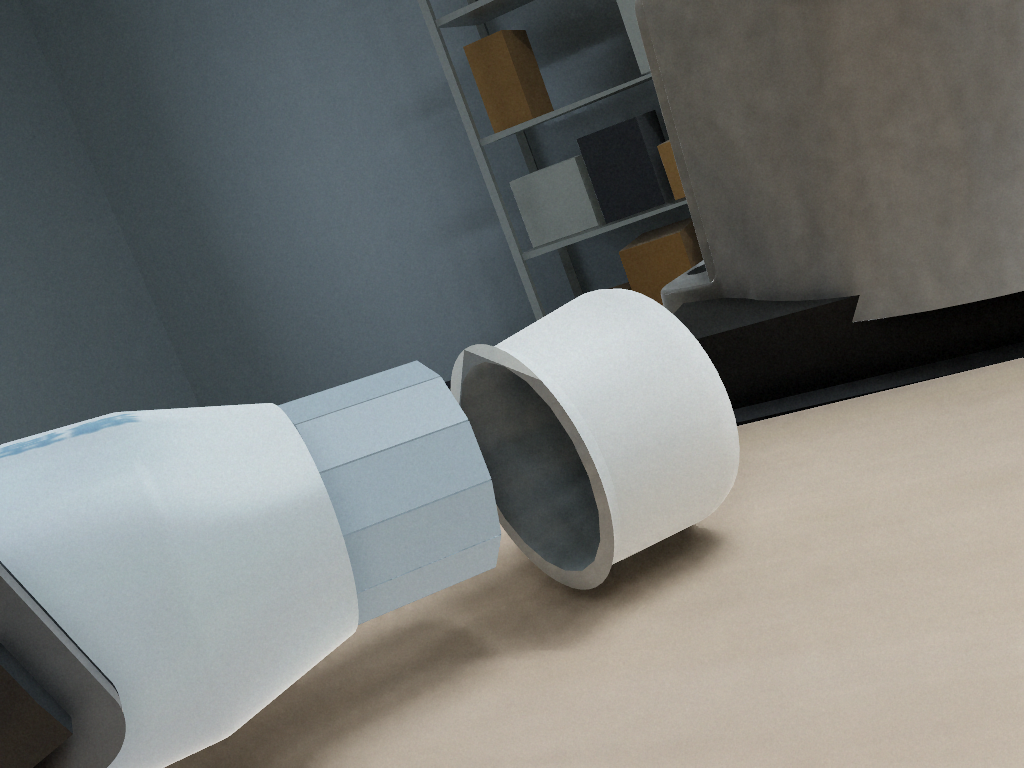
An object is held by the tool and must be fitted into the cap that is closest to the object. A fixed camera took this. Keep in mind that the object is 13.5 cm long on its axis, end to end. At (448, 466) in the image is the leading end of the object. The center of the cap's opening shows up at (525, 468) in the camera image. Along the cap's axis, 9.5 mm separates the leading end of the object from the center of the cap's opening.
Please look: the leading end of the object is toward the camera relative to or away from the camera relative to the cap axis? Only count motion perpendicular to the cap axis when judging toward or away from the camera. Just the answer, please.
away
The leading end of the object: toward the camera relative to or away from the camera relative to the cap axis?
away
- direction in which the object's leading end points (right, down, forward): [0.87, -0.29, 0.39]
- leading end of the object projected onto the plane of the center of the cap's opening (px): (501, 439)
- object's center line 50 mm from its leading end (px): (99, 593)
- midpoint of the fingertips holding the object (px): (25, 686)
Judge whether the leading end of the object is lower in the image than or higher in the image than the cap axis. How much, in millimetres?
higher, 5 mm
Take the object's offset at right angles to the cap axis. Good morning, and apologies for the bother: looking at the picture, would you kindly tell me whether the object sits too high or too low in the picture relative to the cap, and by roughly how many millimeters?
Too high, by 5 mm
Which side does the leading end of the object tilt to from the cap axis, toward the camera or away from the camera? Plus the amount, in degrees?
toward, 3°
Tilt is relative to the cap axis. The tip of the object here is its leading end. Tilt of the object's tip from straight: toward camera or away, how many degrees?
Toward, 3°
